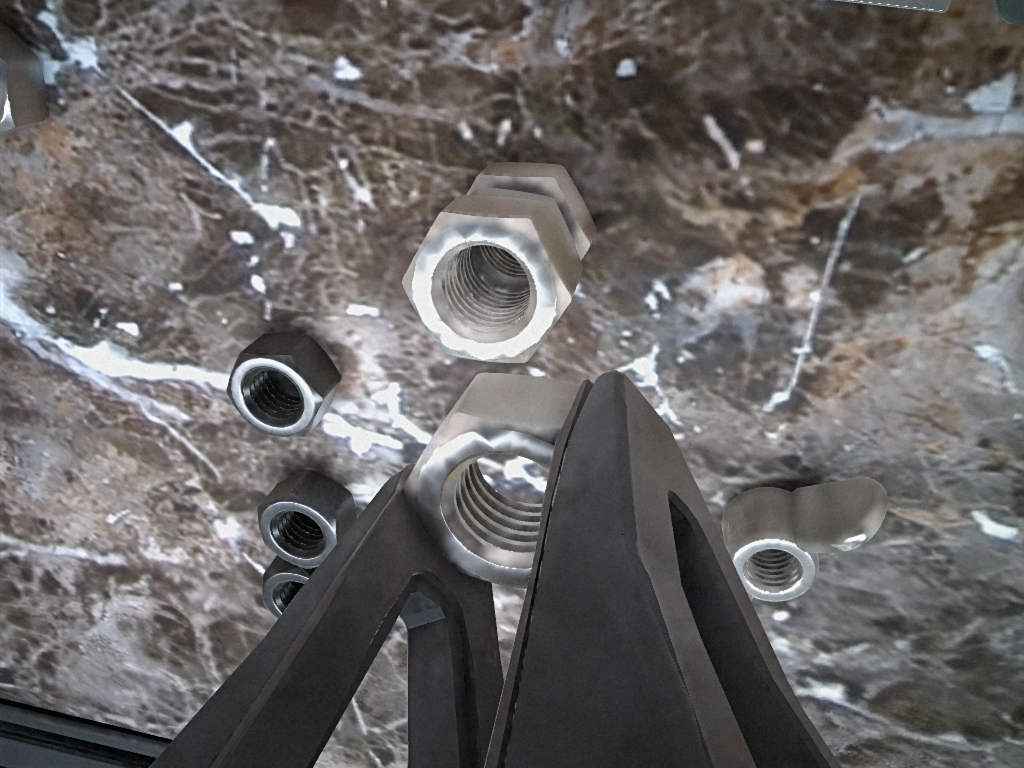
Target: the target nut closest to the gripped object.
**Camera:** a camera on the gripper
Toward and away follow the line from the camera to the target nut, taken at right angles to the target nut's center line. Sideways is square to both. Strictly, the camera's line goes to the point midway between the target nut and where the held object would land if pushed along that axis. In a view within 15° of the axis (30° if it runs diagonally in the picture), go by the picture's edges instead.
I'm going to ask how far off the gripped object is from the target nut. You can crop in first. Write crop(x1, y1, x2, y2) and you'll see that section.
crop(200, 80, 800, 680)
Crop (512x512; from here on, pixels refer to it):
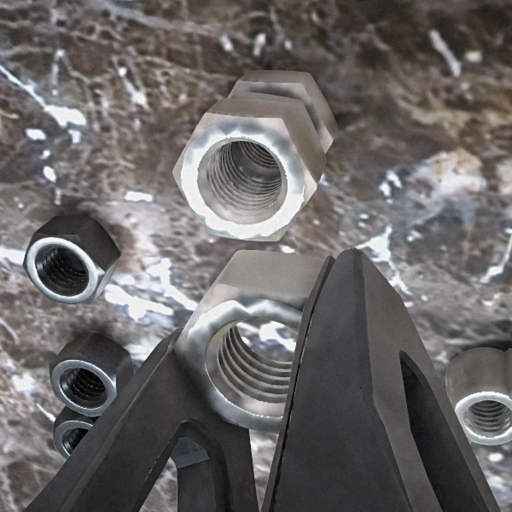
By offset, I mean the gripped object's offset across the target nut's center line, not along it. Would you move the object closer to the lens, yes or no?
Yes
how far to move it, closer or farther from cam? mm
closer, 6.3 mm
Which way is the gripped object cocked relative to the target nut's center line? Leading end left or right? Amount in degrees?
0°
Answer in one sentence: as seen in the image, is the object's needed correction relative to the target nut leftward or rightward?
Its needed correction is leftward.
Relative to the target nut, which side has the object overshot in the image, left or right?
Right
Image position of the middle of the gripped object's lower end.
x=282, y=319
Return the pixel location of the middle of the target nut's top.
x=241, y=181
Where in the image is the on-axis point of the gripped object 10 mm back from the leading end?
x=267, y=358
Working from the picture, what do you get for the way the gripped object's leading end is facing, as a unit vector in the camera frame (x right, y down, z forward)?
[0.22, -0.46, 0.86]
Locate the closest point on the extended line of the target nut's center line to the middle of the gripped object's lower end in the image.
x=201, y=240
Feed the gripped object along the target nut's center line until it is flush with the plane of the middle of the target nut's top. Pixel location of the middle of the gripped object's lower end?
x=306, y=249
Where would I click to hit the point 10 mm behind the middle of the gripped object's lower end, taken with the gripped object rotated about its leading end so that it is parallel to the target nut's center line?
x=268, y=358
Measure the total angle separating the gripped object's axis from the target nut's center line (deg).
1
